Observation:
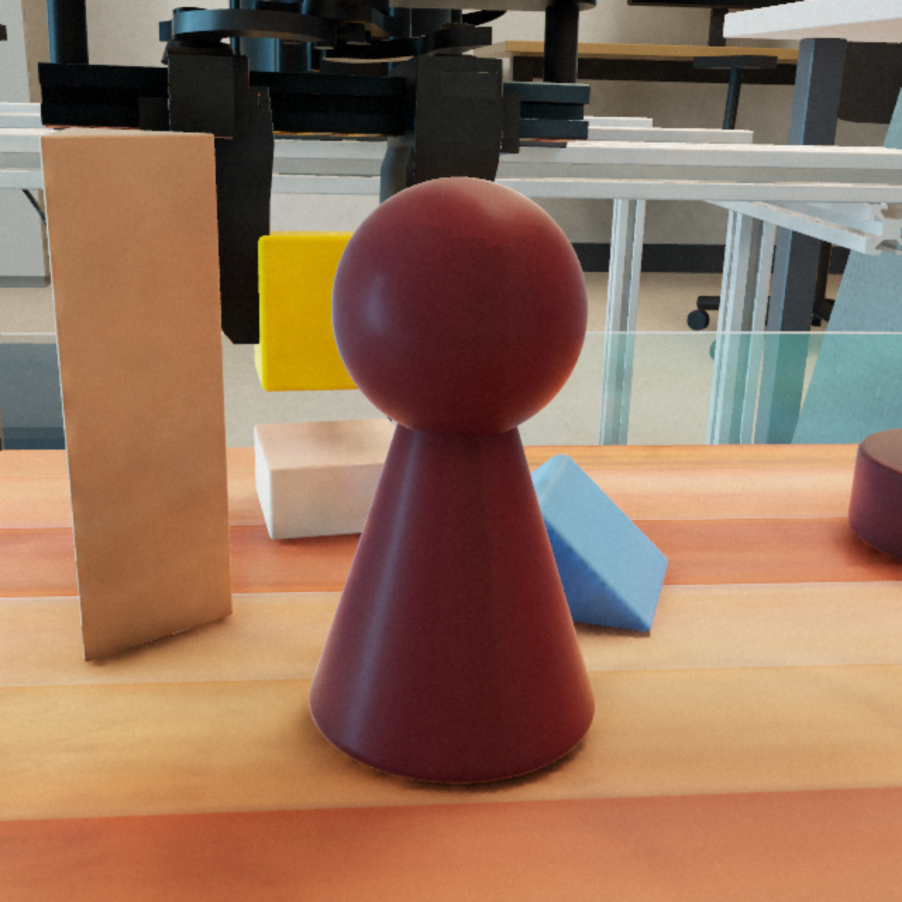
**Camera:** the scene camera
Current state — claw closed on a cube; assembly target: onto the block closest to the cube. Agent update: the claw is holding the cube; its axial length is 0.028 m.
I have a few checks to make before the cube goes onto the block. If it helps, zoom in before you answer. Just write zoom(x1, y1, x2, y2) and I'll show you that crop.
zoom(200, 160, 560, 520)
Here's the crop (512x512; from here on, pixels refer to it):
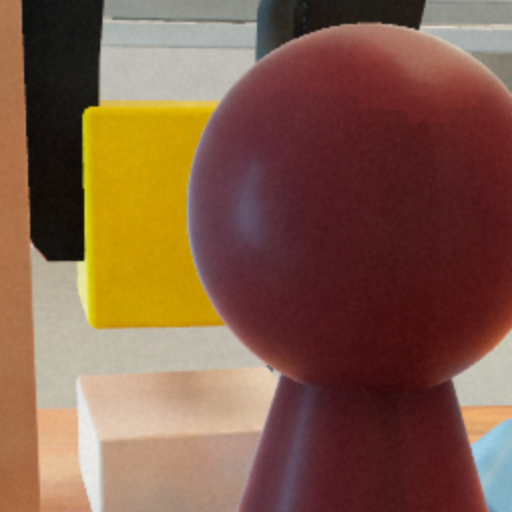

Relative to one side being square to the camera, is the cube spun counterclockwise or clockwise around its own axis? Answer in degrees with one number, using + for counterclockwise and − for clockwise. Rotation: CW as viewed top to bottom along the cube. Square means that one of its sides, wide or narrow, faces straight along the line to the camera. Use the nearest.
6

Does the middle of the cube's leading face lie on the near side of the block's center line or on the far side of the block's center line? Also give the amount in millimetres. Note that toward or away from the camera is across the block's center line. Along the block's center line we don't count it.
5 mm to the far side

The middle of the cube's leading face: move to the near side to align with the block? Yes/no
Yes

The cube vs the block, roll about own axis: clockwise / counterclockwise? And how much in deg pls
3° clockwise

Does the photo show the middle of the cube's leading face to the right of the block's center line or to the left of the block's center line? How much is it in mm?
0 mm

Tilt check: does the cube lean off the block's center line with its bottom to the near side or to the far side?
Near side

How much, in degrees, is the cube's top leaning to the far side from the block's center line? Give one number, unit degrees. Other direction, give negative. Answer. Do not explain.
6

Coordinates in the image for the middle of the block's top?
[189, 399]

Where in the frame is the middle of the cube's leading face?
[186, 311]

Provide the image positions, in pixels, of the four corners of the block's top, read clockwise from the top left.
[75, 375], [269, 365], [314, 426], [96, 439]

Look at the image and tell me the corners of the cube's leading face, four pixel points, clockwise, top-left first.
[77, 298], [270, 294], [305, 325], [88, 330]

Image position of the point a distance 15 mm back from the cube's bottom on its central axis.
[184, 202]

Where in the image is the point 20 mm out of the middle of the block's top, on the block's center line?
[188, 257]

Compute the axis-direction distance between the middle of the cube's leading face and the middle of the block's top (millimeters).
11

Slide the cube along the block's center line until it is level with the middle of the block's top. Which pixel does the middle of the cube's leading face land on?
[186, 388]

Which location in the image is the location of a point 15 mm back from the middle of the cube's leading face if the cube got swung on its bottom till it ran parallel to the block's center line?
[185, 204]

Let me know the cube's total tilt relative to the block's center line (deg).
6
